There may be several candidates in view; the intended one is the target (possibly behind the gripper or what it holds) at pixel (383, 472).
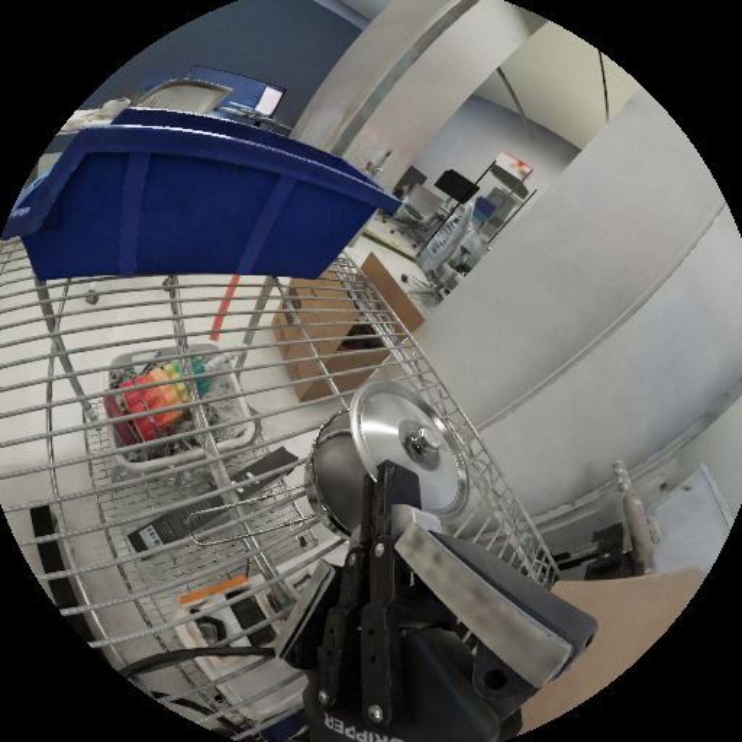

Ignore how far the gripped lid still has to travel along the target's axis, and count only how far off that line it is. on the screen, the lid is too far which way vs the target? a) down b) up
b
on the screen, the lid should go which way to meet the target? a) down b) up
a
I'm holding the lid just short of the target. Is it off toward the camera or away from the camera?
It's off away from the camera.
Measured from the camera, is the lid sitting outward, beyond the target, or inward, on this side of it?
Outward
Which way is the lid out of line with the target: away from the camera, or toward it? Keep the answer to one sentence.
It is out of line away from the camera.
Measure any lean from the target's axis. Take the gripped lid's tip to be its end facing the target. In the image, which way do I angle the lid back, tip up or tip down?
Tip up
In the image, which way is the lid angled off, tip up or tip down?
Tip down
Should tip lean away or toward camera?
away
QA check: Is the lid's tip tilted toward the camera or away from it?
The tip is tilted 10° toward the camera.
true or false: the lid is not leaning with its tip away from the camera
true
